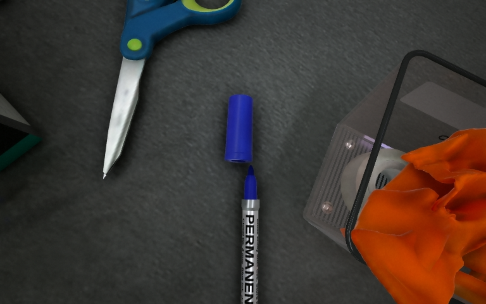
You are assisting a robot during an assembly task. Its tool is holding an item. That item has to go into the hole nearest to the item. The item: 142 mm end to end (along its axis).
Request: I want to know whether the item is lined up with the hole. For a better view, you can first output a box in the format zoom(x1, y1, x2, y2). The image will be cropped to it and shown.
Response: zoom(190, 120, 290, 220)
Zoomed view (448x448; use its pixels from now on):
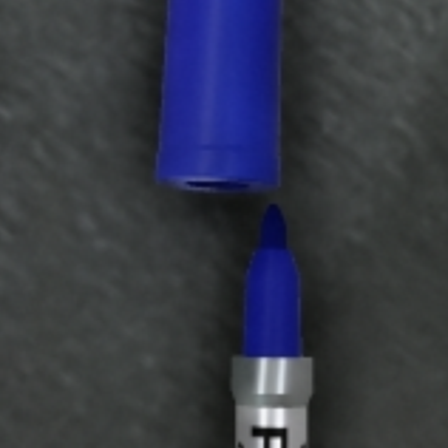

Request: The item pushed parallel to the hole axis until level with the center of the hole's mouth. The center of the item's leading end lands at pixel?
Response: (274, 188)

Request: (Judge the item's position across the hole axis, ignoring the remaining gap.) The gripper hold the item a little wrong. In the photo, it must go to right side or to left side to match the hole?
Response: Left side

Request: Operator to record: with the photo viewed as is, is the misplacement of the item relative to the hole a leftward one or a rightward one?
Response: Rightward

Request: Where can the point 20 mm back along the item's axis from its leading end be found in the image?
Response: (271, 336)

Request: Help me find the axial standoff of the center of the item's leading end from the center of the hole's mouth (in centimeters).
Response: 0.25

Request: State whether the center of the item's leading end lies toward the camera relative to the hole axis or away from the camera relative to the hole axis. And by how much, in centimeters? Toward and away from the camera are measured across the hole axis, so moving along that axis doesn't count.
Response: Unclear from this view: somewhere between 0.10 cm toward and 1.30 cm away. I'd look again from closer, or from another side.

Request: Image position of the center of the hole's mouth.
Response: (217, 185)

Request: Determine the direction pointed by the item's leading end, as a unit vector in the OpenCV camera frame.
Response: [0.02, -0.98, 0.19]
